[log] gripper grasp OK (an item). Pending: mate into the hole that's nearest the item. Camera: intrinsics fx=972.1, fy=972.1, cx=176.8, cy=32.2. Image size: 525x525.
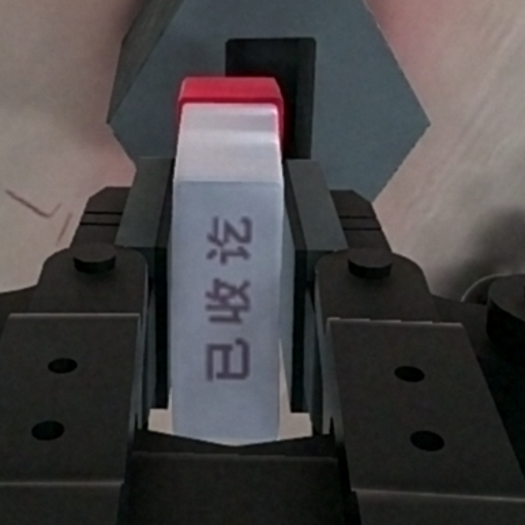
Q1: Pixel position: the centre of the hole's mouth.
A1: (268, 124)

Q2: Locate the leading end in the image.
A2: (227, 176)

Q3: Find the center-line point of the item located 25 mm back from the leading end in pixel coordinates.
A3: (227, 217)

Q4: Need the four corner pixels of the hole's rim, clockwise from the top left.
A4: (225, 37), (316, 37), (308, 206), (222, 206)

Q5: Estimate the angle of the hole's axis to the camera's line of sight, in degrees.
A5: 25.7

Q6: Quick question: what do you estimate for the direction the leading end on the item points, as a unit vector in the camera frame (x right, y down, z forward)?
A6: [0.05, -0.12, 0.99]

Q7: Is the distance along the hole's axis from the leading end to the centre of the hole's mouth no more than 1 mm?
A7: No

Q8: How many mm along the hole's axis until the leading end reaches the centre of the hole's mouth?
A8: 23 mm

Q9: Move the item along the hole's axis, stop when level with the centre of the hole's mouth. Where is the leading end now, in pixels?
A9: (223, 123)

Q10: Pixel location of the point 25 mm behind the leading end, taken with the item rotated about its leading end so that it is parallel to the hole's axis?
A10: (232, 249)

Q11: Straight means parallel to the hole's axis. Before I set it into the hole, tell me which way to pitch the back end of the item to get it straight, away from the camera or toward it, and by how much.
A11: Away from the camera by 13.4°

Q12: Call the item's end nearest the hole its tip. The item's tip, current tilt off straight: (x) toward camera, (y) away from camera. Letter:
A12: y

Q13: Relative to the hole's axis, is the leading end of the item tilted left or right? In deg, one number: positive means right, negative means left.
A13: 0.3

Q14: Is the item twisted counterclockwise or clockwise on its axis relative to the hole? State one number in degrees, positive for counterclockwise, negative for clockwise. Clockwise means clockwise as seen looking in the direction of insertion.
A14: -0.7

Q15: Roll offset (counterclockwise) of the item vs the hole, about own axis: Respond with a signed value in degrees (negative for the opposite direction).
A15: -0.7

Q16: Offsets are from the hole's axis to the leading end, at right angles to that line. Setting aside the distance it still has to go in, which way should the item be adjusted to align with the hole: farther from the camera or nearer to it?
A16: Farther

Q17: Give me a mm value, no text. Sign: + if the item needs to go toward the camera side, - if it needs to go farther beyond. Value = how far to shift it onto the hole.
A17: -1
